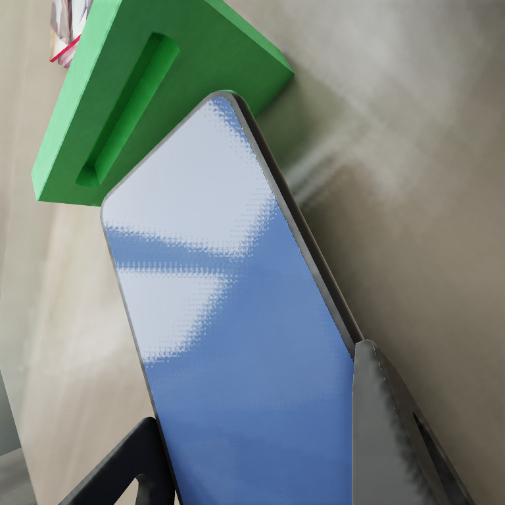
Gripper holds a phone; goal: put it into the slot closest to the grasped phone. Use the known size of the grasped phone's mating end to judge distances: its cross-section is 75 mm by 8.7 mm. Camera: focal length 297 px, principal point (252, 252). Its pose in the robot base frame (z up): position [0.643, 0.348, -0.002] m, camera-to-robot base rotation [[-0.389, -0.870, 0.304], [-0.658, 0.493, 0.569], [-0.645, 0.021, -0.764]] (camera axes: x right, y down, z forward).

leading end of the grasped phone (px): (159, 151)
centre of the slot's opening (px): (119, 125)
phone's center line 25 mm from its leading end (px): (179, 209)
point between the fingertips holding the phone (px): (247, 397)
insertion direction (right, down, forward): [-0.39, -0.87, 0.30]
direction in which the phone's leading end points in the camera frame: [-0.38, -0.89, 0.27]
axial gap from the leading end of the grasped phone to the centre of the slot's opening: 20.1 mm
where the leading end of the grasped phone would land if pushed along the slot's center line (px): (144, 112)
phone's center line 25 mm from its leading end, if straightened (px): (180, 207)
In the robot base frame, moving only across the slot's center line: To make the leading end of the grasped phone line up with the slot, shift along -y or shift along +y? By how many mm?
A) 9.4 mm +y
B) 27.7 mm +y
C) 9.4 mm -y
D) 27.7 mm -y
A
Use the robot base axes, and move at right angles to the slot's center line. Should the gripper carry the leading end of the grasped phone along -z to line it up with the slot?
no
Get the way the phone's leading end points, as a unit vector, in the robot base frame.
[1.00, -0.04, 0.02]
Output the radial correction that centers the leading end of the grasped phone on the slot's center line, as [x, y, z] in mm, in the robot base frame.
[0.0, 9.4, 5.7]
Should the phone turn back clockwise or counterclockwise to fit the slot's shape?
counterclockwise
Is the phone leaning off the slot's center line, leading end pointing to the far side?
no
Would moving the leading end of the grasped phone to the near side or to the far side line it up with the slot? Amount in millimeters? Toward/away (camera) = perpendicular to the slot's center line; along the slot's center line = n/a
far side, 3.5 mm
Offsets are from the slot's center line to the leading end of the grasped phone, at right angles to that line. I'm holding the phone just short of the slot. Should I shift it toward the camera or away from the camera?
I should shift it away from the camera.
